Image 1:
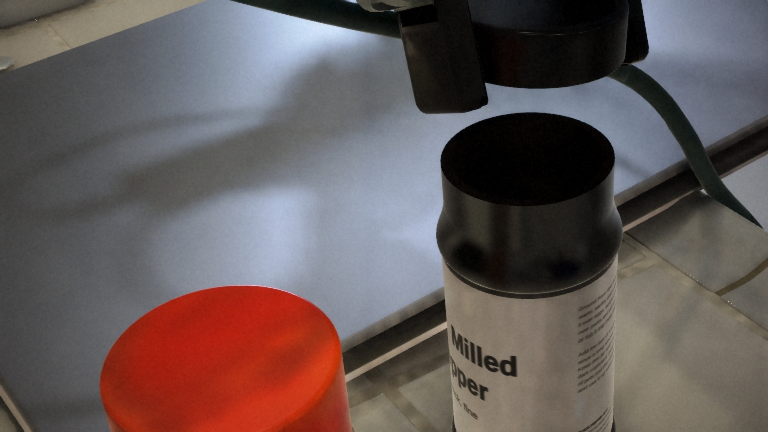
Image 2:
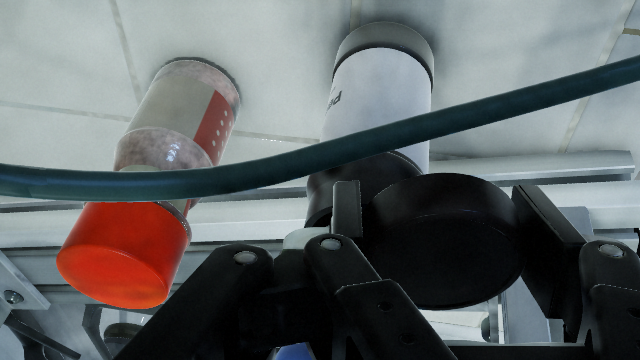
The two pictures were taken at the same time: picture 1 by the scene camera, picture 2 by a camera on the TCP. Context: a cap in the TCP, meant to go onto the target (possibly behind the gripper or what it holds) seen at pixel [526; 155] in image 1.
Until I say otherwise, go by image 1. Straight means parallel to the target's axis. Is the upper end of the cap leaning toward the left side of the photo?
No
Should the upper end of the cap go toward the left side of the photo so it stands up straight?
Yes
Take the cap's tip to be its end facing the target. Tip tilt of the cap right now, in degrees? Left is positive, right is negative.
+3°
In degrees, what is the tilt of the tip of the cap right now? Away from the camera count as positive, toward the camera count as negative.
-6°
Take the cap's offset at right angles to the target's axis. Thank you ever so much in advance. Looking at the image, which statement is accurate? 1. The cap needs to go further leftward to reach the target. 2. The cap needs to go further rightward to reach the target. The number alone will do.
1
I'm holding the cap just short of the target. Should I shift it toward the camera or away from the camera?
I should shift it toward the camera.
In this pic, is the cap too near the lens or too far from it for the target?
Too far
